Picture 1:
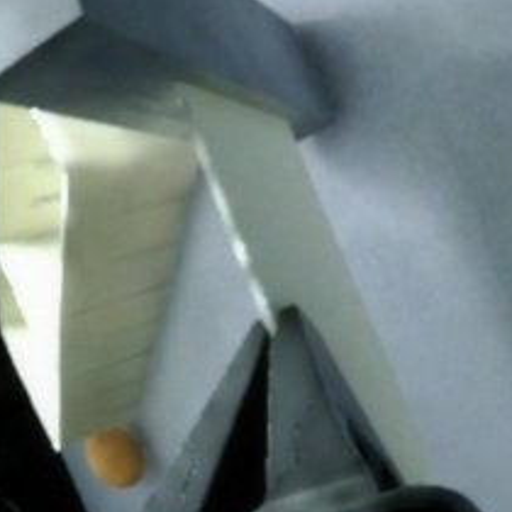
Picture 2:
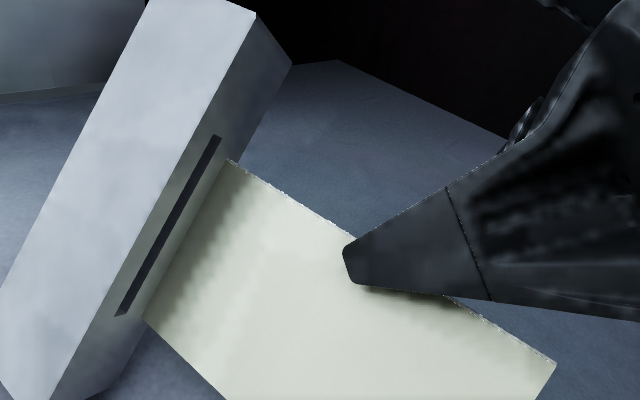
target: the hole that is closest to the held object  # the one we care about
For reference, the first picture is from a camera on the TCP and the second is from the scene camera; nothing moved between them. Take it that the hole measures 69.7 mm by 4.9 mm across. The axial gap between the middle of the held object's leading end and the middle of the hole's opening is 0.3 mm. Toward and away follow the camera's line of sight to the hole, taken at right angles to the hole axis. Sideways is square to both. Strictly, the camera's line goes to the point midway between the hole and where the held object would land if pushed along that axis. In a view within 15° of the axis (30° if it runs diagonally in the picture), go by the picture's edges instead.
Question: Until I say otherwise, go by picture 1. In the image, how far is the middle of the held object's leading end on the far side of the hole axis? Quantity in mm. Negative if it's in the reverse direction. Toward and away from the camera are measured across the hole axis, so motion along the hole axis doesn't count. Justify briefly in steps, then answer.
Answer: Picture 1: leading end at (238, 105), hole at (198, 120)
Picture 2: leading end at (184, 238), hole at (168, 227)
Let g be the gap along the axis, d the offset away from picture 1's camera, and s the offset to the right in picture 1
s ≈ 11.2 mm
In picture 1 it looks 0.2 mm out along the axis: 0.95 g + 0.31 d - 0.01 s = 0.2
In picture 2 it looks -0.5 mm across the axis (down is positive): 1.0 d - 0.06 s = -0.5
Solving: g = 0.3 mm, d = 0.2 mm
Answer: 0.2

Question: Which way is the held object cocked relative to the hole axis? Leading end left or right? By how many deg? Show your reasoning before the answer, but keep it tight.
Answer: Leading end at (238, 105)
50 mm back along its center line: (311, 285)
If it were straight, that would be at (314, 284)
The difference has a component of 2.3 px left
At about 4.04 px/mm, that's 2.3 / 4.04 = 0.6 mm
Its tail end leans asin(0.6 / 50) = 1° that way, so its leading end points right
Answer: Right, 1°

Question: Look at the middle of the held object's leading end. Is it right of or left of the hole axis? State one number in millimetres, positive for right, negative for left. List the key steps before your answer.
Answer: Leading end at (238, 105), hole at (198, 120)
Gap along the axis ≈ 0.3 mm
Pushed straight in, it lands at (238, 104)
Its miss has a component of 43.0 px right
Scale that way ≈ 3.84 px/mm
Offset = 43.0 / 3.84 = 11.2 mm
Answer: 11.2
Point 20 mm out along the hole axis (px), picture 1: (226, 190)
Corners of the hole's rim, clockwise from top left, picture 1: (115, 105), (132, 95), (257, 130), (244, 137)
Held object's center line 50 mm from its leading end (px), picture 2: (291, 321)
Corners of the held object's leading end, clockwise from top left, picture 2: (226, 158), (229, 159), (144, 314), (139, 315)
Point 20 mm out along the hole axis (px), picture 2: (210, 260)
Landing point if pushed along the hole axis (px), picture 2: (183, 238)
